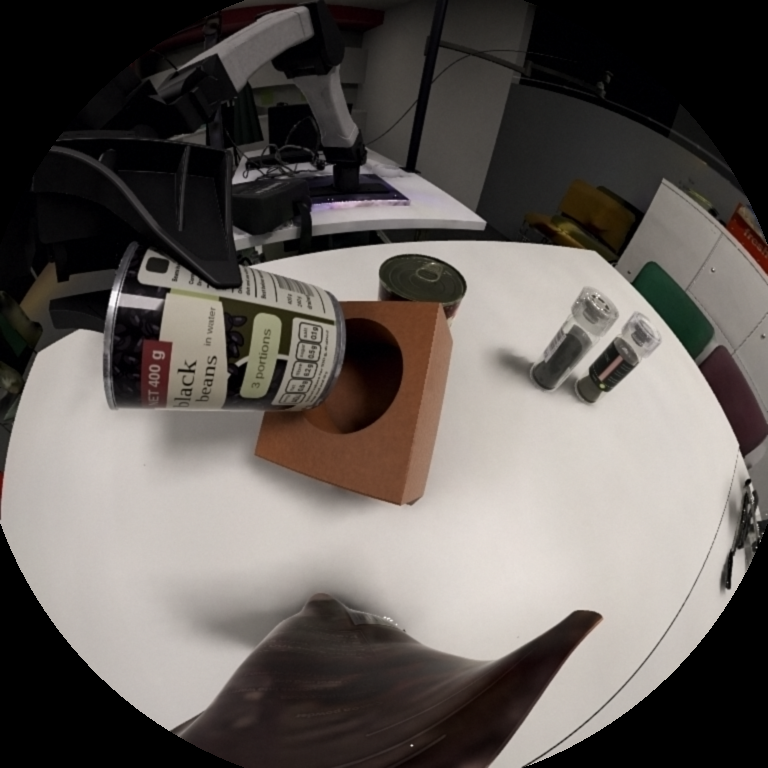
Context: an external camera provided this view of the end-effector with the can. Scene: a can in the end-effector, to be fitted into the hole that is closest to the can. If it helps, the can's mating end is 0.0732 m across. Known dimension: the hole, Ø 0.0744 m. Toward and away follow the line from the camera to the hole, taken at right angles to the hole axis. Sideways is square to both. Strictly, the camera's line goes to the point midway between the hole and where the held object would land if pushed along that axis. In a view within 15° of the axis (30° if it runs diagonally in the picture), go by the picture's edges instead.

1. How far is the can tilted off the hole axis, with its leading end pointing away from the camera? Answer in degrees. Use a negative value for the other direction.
-14

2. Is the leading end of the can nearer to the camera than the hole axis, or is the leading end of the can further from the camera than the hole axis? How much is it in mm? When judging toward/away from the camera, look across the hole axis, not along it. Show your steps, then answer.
Leading end at [308, 348], hole at [343, 372]
Gap along the axis ≈ 17.3 mm
Pushed straight in, it lands at [323, 358]
Its miss has a component of 24.6 px further from the camera
Scale that way ≈ 1.28 px/mm
Offset = 24.6 / 1.28 = 19.2 mm
Answer: Further, 19.2 mm

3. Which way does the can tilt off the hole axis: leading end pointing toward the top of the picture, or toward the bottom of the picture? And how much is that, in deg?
Up, 22°
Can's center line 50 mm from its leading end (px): [226, 337]
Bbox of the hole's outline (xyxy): [294, 317, 403, 434]
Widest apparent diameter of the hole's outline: 122 px
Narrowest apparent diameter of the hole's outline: 101 px
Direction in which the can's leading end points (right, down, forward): [0.68, 0.05, 0.73]
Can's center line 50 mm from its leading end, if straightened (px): [249, 308]
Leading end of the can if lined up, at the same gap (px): [329, 362]
